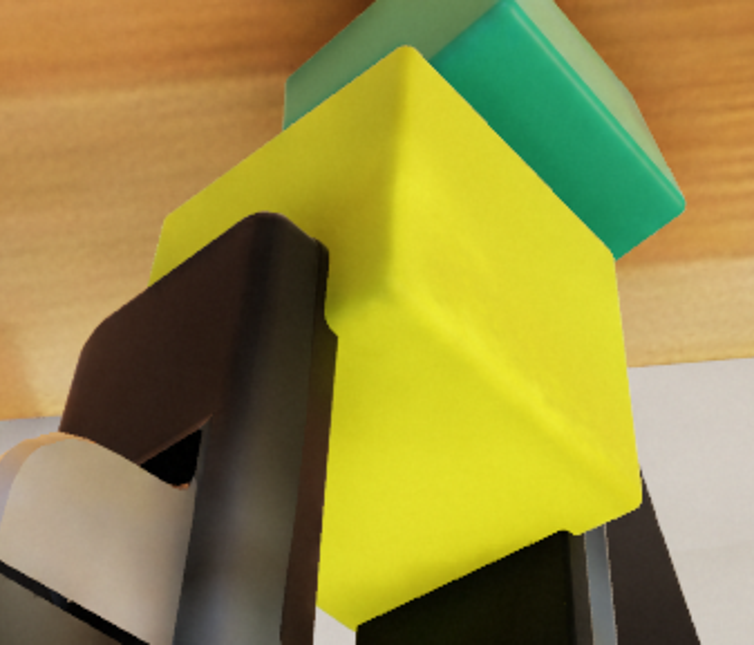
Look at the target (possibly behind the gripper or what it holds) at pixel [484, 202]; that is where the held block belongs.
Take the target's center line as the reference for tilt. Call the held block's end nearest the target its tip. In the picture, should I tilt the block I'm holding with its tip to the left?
Yes
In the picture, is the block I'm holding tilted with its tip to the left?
No
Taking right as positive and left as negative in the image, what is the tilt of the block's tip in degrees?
7°
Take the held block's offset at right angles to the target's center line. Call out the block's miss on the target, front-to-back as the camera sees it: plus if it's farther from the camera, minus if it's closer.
-4.4 mm
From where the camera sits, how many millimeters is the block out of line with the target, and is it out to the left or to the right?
9.3 mm, to the left
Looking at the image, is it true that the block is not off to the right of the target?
Yes
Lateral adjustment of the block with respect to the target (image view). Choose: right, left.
Right
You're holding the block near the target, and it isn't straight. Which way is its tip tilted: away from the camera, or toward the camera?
toward
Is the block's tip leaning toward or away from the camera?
It's leaning toward the camera.
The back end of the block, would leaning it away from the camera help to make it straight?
No
